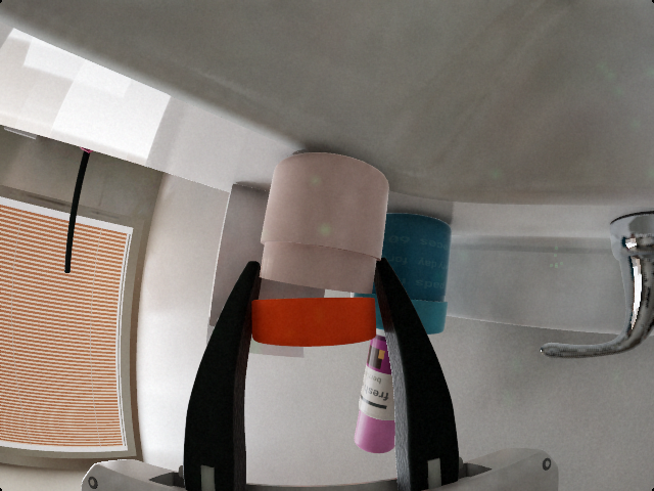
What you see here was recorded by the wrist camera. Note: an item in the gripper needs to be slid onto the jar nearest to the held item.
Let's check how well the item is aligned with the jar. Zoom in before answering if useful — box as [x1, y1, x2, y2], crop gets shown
[190, 210, 420, 440]
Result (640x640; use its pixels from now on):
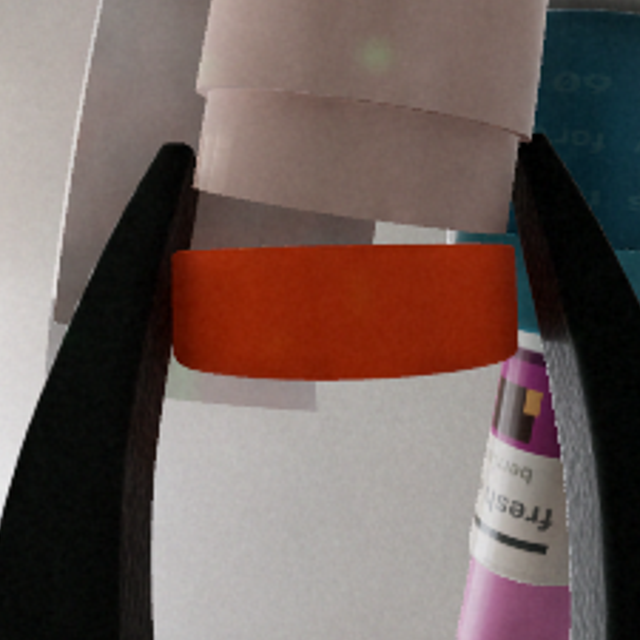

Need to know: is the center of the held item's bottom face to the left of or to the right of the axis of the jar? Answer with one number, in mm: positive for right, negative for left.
+0.1
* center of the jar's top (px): [349, 210]
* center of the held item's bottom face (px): [343, 253]
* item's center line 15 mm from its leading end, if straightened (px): [330, 342]
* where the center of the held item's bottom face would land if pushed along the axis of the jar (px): [349, 210]
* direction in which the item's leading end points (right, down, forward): [-0.03, -0.97, 0.23]

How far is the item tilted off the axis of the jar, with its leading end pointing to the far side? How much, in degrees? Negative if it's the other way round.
+7

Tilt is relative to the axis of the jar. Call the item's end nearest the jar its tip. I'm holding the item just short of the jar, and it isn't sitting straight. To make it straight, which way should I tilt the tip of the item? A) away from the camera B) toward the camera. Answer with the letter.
B

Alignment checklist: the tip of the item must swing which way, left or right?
right
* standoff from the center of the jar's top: 7.0 mm
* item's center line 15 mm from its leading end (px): [345, 345]
